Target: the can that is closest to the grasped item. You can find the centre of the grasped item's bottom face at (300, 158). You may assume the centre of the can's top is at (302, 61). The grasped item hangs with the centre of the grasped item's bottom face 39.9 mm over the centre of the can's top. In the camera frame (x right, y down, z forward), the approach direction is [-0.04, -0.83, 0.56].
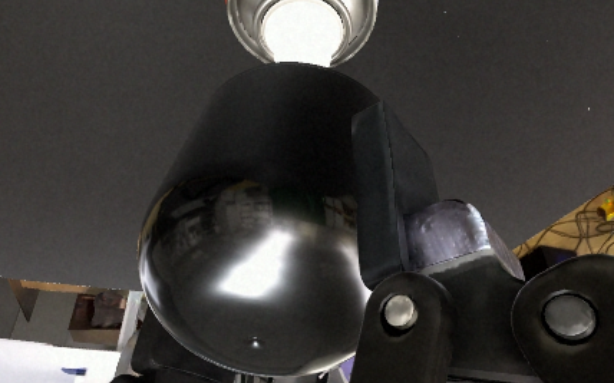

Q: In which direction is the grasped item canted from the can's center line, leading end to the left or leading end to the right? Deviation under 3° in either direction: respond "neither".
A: right

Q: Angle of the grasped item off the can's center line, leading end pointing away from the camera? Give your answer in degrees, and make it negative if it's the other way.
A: 15

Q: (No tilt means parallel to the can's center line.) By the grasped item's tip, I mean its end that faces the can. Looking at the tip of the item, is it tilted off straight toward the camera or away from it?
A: Away

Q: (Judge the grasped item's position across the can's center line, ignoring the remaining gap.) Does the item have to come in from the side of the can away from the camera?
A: No
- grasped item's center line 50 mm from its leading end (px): (257, 330)
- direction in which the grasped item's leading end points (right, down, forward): [0.09, -0.64, 0.76]
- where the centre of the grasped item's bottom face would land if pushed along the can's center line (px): (300, 55)
